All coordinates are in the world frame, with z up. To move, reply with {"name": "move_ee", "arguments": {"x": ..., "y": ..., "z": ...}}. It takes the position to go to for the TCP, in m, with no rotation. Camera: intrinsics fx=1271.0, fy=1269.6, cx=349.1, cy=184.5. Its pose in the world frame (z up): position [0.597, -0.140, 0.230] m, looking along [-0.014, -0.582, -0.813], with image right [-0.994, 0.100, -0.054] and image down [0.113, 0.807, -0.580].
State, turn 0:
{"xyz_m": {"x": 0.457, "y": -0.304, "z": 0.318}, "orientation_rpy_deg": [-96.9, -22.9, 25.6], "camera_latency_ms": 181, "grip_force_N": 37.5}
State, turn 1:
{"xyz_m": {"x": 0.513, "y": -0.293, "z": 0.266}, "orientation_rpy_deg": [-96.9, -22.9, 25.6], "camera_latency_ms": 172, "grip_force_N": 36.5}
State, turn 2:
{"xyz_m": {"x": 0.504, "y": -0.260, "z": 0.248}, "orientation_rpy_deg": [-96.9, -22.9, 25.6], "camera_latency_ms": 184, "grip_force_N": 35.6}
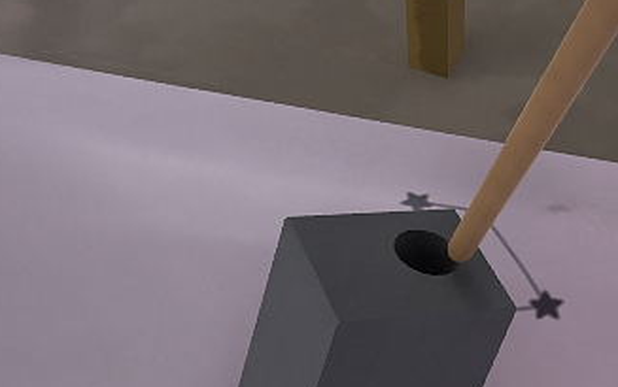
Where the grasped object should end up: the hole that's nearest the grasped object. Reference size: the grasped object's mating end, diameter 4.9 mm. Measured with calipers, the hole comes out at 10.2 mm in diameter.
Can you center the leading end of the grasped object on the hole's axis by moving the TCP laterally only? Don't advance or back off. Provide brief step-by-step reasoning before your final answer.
Now at {"x": 0.504, "y": -0.260, "z": 0.248}
Move by {"x": 0.004, "y": -0.002, "z": 0.001}
x: 0.504 + 0.004 = 0.508
y: -0.260 - 0.002 = -0.262
z: 0.248 + 0.001 = 0.249
Answer: {"name": "move_ee", "arguments": {"x": 0.508, "y": -0.262, "z": 0.249}}
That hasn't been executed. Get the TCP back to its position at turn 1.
{"name": "move_ee", "arguments": {"x": 0.513, "y": -0.293, "z": 0.266}}
